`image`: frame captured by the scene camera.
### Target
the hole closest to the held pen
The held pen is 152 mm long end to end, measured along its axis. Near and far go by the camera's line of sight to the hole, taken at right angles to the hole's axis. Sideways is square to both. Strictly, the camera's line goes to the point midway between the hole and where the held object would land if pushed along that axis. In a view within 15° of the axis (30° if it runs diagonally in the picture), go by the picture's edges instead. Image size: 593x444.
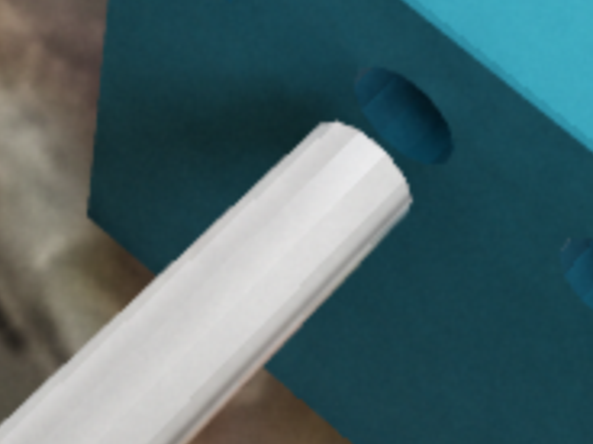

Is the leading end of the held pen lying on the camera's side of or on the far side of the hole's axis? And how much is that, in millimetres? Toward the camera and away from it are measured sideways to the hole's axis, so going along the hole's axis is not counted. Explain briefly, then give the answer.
Leading end at (363, 169), hole at (403, 116)
Gap along the axis ≈ 7.6 mm
Pushed straight in, it lands at (421, 110)
Its miss has a component of 17.2 px towards the camera
Scale that way ≈ 5.71 px/mm
Offset = 17.2 / 5.71 = 3.0 mm
Answer: camera's side, 3.0 mm
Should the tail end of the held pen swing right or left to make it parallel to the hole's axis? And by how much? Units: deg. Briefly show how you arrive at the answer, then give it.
Leading end at (363, 169)
20 mm back along its center line: (181, 350)
If it were straight, that would be at (183, 350)
The difference has a component of 1.7 px left
At about 13.65 px/mm, that's 1.7 / 13.65 = 0.1 mm
Its tail end leans asin(0.1 / 20) = 0° that way
Answer: 0°
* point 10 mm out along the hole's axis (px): (325, 194)
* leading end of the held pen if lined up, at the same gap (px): (344, 174)
